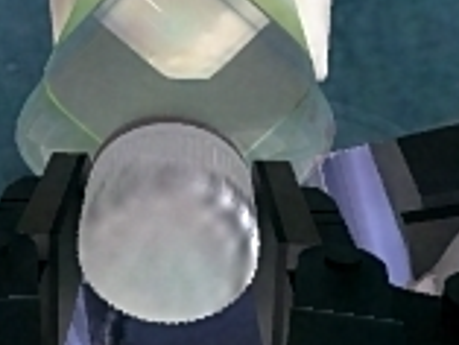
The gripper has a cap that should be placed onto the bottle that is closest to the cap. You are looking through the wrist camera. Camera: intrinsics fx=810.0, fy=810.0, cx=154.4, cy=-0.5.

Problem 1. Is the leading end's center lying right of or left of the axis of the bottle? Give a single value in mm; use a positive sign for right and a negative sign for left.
0

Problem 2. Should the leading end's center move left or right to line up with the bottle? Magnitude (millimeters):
0 mm

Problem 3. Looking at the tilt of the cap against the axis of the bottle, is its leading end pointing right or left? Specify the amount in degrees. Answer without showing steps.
Left, 1°
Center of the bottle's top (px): (168, 188)
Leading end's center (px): (169, 195)
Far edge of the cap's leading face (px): (164, 262)
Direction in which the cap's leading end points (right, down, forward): [0.04, -0.36, 0.93]
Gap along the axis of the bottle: 3 mm
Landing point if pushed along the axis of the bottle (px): (170, 187)
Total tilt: 2°
